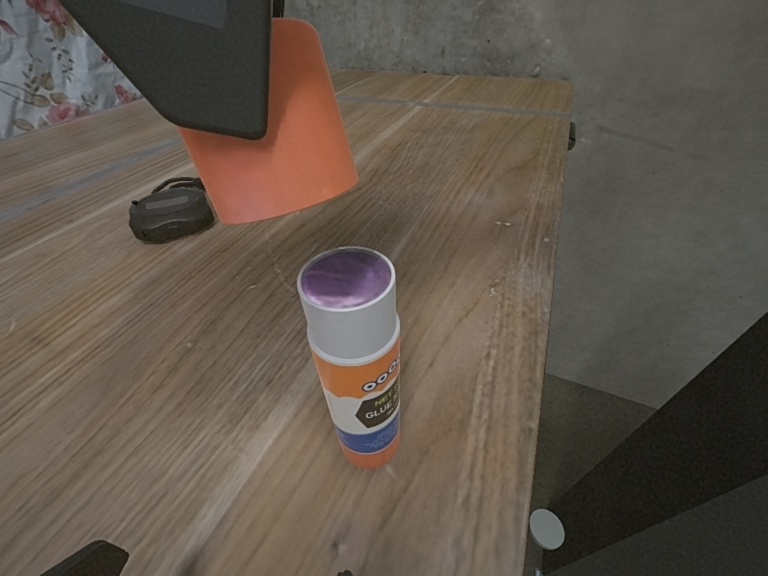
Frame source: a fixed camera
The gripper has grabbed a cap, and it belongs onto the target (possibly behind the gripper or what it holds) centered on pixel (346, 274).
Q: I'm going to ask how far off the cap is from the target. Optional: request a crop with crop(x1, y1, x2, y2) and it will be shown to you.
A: crop(180, 100, 470, 390)
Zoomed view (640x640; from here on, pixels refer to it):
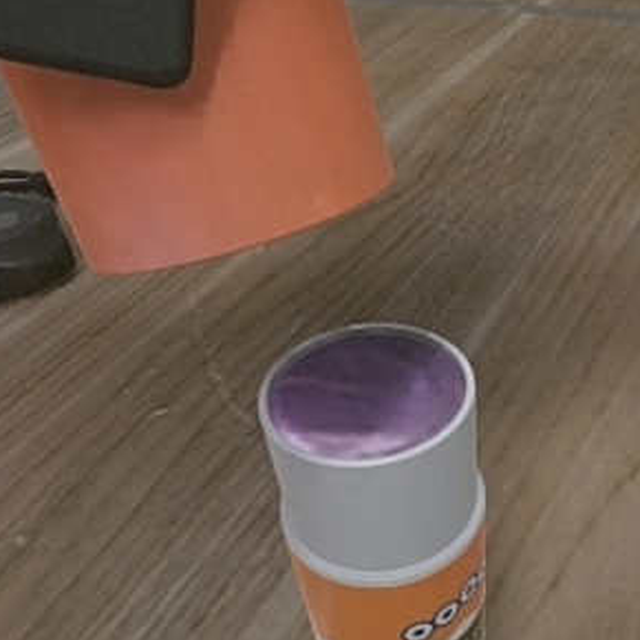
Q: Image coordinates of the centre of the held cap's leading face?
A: (246,216)
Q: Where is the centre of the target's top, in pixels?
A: (367,386)
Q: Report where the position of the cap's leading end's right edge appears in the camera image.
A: (393,173)
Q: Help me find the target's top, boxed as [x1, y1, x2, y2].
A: [257, 321, 475, 465]
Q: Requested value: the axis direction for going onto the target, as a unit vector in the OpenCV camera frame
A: [0.03, 0.73, 0.68]
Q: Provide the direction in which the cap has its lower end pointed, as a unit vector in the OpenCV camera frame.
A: [0.23, 0.85, 0.47]
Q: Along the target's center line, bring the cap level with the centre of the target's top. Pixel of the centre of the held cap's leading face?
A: (293,409)
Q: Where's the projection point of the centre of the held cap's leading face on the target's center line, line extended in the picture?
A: (339,194)
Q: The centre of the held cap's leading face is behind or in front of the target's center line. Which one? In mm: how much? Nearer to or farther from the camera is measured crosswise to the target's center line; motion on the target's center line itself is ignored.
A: in front, 1.7 mm
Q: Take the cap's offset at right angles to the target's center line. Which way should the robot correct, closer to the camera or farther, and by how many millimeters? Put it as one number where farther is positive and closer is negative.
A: +1.7 mm
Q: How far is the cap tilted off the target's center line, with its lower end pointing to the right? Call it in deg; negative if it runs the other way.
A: 8
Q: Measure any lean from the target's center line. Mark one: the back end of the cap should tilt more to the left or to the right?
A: right
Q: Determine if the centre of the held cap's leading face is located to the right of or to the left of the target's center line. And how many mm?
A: left, 8.4 mm
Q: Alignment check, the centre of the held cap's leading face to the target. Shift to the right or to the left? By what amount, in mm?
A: right, 8.4 mm
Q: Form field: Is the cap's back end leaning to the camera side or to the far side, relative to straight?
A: The back end leans 16° to the far side.
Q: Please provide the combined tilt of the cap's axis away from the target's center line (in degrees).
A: 18 degrees
